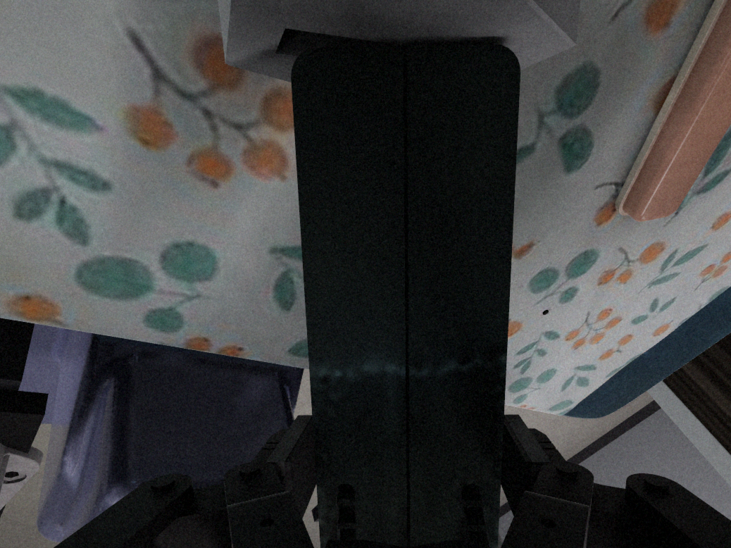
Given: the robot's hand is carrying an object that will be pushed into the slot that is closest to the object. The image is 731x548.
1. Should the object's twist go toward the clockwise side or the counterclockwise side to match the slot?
clockwise
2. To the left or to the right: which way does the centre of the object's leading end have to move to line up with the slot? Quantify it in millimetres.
3.7 mm left
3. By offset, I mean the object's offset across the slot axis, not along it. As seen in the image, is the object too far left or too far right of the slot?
Too far right
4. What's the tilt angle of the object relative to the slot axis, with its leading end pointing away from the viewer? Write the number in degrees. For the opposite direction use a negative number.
4
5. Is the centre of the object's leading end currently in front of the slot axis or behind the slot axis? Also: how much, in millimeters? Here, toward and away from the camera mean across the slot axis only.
7.1 mm in front
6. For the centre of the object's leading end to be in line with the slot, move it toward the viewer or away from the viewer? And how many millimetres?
7.1 mm away
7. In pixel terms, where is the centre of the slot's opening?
(392, 56)
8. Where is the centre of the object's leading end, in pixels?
(405, 58)
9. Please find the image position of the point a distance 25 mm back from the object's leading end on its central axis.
(405, 153)
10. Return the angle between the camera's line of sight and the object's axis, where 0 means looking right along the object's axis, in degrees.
70
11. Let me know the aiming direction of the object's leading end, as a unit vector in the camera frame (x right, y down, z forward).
[-0.01, -0.97, -0.23]
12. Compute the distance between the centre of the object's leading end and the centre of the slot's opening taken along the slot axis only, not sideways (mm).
2.6
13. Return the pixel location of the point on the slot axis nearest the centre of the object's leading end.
(392, 66)
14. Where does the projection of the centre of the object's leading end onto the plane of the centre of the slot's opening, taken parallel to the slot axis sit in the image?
(405, 47)
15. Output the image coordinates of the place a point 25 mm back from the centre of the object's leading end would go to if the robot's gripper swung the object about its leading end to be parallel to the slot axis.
(405, 154)
